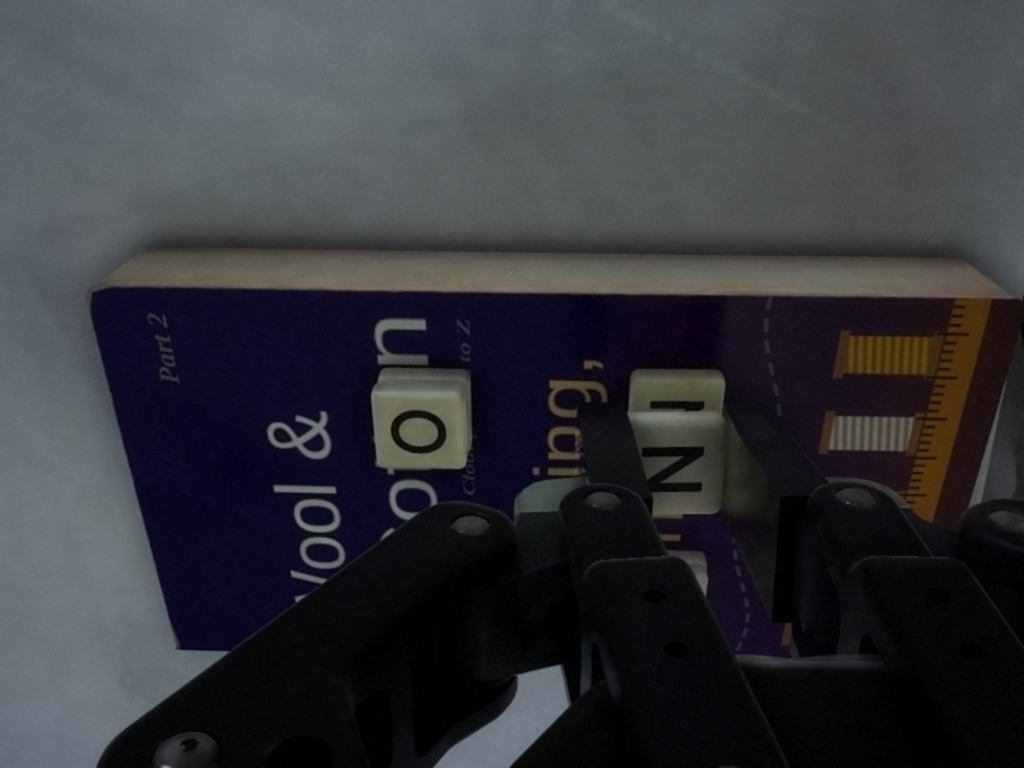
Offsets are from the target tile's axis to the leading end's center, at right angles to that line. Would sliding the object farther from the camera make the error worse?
No

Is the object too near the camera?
Yes

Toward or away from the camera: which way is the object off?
Toward the camera

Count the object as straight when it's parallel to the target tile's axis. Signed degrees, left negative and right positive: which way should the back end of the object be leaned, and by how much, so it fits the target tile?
-4°

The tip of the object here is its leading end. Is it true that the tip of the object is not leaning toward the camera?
Yes

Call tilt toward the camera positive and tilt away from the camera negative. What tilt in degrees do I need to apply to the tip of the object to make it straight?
+9°

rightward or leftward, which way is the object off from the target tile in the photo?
leftward

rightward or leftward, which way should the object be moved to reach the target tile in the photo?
rightward
